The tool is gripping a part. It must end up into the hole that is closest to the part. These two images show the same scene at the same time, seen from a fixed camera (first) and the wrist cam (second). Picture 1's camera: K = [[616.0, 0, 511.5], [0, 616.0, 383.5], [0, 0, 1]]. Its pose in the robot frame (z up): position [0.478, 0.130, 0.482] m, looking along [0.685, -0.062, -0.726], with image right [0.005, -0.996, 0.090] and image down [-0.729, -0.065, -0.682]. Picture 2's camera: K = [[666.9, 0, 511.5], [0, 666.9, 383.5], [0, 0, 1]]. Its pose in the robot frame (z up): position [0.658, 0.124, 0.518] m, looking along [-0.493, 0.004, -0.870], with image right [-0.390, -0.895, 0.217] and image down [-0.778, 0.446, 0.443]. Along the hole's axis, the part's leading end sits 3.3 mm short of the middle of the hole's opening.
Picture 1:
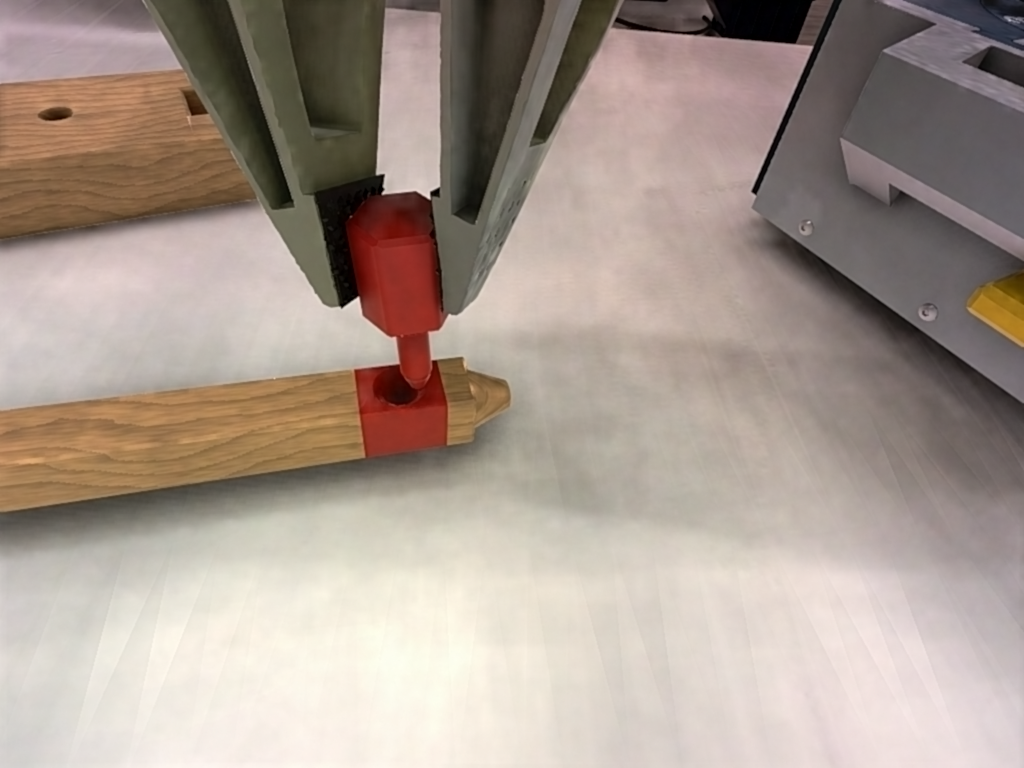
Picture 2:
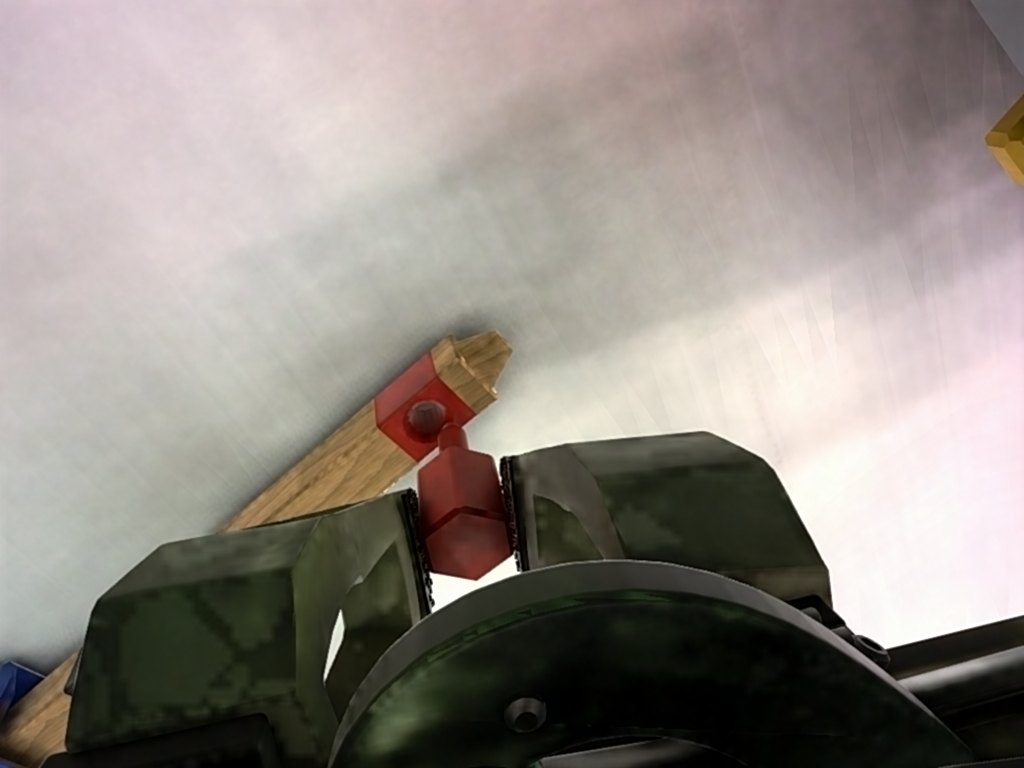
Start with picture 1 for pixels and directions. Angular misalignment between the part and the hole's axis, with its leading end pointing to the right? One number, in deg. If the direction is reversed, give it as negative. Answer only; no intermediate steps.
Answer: 3
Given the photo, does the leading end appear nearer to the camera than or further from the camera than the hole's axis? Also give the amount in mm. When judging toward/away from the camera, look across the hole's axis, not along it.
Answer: 3.0 mm nearer
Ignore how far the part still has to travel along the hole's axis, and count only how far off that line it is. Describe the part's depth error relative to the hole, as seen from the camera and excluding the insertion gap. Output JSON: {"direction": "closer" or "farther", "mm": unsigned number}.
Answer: {"direction": "closer", "mm": 3.0}
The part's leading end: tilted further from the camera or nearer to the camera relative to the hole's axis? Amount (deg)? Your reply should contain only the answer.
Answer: 1° nearer
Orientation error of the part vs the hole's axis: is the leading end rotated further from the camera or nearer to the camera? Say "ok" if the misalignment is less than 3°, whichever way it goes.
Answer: ok
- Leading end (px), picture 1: [418, 384]
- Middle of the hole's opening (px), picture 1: [399, 385]
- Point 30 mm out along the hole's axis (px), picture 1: [393, 284]
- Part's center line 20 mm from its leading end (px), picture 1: [410, 317]
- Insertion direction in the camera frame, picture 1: [-0.09, 0.68, 0.73]
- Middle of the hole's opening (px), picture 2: [428, 421]
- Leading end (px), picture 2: [450, 426]
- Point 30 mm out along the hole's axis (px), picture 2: [443, 492]
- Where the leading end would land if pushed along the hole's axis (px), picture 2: [448, 420]
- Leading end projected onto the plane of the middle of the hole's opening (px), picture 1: [418, 394]
